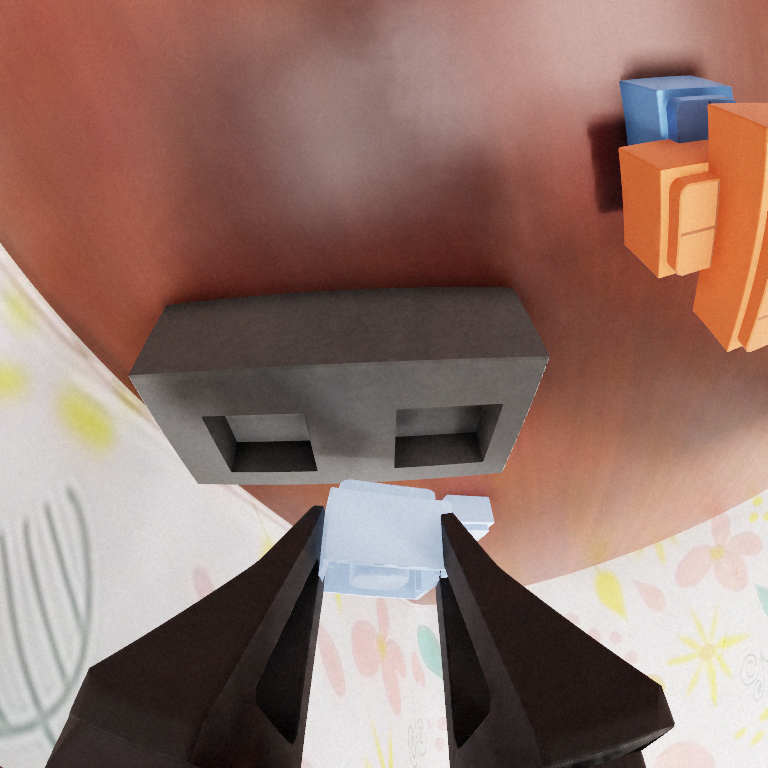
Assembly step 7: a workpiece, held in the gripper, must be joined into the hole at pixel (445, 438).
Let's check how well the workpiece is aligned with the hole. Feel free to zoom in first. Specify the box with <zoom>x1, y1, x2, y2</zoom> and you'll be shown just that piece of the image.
<zoom>190, 360, 590, 760</zoom>
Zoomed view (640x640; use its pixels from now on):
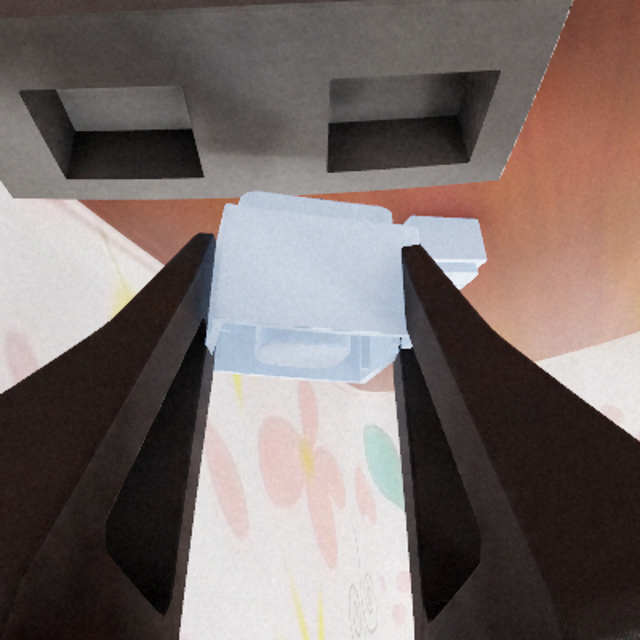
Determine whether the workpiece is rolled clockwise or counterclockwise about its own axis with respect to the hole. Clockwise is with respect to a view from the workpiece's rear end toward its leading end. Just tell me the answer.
Clockwise
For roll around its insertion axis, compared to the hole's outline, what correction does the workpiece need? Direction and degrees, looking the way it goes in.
Counterclockwise 13°
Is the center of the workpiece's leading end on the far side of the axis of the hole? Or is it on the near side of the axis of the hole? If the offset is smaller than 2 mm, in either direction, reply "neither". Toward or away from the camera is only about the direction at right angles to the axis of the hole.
Near side
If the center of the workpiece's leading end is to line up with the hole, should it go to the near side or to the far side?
Far side
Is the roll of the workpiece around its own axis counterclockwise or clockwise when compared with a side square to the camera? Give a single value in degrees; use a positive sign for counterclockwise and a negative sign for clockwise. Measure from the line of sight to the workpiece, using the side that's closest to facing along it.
-12
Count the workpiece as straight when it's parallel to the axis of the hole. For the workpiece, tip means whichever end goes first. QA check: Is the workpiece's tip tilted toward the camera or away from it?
The tip is tilted 2° away from the camera.
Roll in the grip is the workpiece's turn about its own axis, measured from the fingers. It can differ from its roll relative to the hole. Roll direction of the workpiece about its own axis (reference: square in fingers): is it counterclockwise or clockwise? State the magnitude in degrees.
13° clockwise
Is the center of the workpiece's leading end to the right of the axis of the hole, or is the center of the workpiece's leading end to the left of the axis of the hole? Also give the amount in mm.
22.8 mm left
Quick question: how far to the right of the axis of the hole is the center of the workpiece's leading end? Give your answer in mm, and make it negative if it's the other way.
-22.8
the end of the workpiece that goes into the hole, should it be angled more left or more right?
left
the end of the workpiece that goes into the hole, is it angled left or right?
right
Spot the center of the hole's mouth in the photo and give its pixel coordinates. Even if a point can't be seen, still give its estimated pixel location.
[408, 126]
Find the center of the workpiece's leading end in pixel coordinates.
[304, 232]
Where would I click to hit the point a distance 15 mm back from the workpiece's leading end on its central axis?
[302, 308]
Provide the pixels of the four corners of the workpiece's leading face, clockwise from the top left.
[242, 186], [397, 206], [353, 267], [224, 252]
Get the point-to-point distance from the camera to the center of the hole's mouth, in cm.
13.5 cm
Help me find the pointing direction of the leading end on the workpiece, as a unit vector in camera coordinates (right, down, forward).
[0.02, -0.71, 0.71]
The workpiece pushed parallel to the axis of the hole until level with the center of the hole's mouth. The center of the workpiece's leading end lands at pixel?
[297, 123]
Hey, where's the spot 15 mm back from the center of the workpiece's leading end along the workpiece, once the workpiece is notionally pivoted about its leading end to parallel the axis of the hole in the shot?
[309, 308]
